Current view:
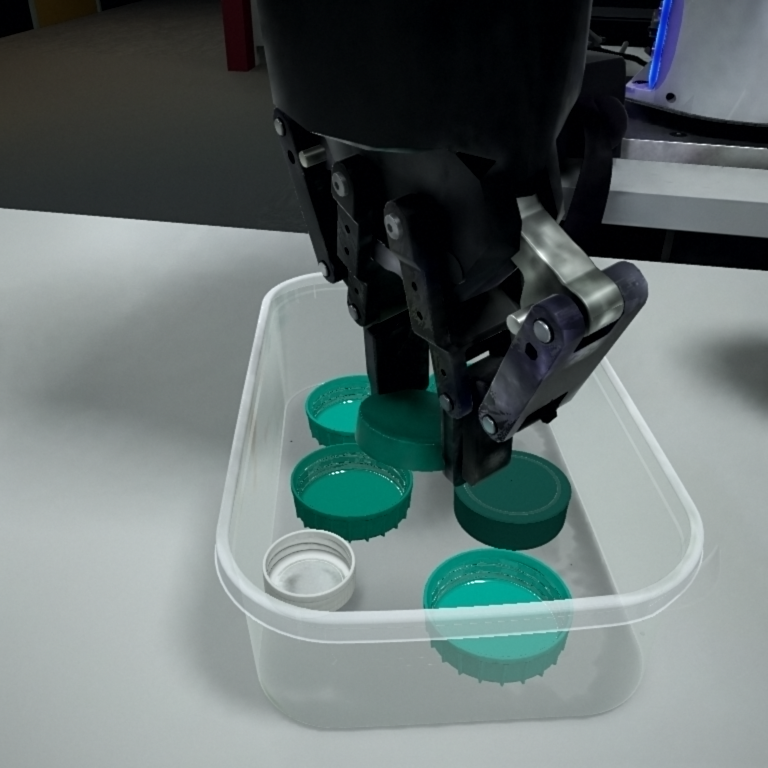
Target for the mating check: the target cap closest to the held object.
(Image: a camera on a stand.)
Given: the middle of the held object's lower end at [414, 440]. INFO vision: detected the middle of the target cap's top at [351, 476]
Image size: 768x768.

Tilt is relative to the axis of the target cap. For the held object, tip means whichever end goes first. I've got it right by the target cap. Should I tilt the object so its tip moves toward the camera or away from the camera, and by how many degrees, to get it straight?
Tip away from the camera, 6°

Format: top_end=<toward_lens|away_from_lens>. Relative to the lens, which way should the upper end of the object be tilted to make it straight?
top_end=toward_lens

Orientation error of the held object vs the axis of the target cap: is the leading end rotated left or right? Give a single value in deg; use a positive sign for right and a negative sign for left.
-6

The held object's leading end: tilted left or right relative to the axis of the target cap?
left

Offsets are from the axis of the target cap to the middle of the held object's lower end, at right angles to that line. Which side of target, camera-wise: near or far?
Far.

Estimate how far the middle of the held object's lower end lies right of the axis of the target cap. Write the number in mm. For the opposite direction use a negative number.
21
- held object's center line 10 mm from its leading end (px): [417, 415]
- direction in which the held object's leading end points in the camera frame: [-0.11, 0.90, 0.43]
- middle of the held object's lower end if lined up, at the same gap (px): [351, 466]
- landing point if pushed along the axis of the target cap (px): [413, 450]
